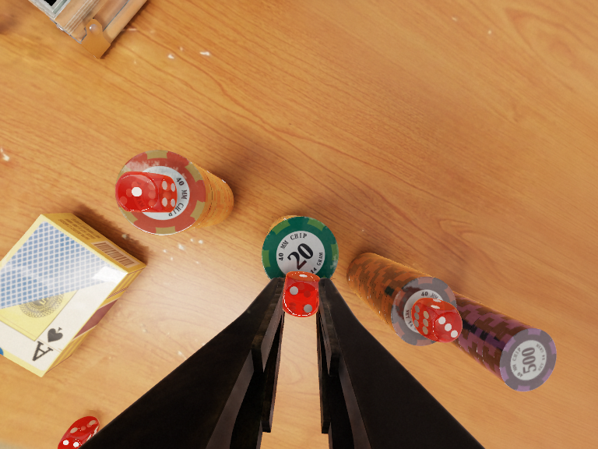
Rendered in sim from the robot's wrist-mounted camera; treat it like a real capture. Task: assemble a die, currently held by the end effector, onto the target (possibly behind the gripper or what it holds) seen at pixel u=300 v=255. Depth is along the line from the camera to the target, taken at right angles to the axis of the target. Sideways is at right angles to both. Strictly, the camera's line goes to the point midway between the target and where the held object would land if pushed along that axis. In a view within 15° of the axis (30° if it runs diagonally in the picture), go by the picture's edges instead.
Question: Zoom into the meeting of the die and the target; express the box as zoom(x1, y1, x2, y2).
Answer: zoom(170, 130, 400, 360)
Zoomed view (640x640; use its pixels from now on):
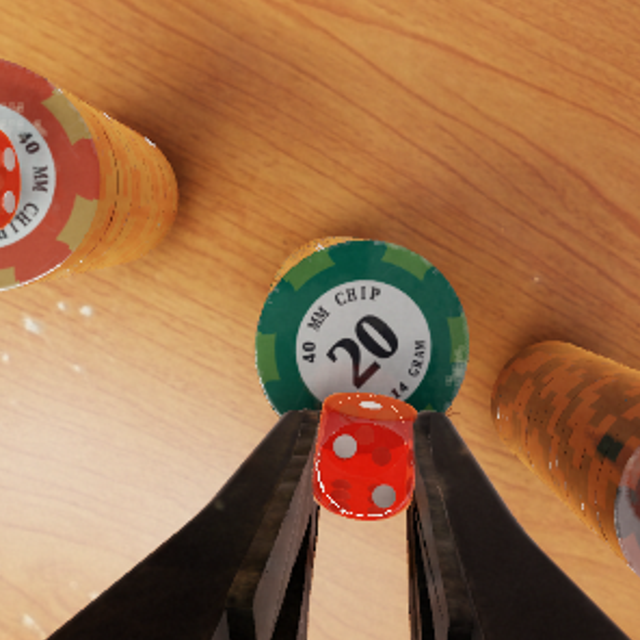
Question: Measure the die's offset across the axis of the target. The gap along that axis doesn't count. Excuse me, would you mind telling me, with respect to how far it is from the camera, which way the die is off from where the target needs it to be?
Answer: Too far from the camera
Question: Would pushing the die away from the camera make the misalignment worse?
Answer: Yes
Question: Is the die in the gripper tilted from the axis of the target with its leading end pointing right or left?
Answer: right
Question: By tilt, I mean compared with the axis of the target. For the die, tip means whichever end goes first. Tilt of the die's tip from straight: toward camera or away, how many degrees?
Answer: Away, 4°
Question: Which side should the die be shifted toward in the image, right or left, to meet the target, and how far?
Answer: Right, 6.2 mm
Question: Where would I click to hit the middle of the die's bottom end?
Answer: [365, 435]
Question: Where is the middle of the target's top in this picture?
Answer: [364, 348]
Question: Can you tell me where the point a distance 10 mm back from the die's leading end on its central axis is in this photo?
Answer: [364, 456]
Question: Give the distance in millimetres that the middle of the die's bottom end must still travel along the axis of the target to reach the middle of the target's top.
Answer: Can't tell exactly from nearly end-on: about 0 to 10 mm. A look from the side would settle it.
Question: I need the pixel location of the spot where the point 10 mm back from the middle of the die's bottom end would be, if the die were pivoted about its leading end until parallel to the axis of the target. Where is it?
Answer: [372, 457]
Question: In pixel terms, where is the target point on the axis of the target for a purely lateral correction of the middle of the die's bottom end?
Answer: [366, 351]
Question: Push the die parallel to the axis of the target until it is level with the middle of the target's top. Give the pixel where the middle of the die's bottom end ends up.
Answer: [363, 430]
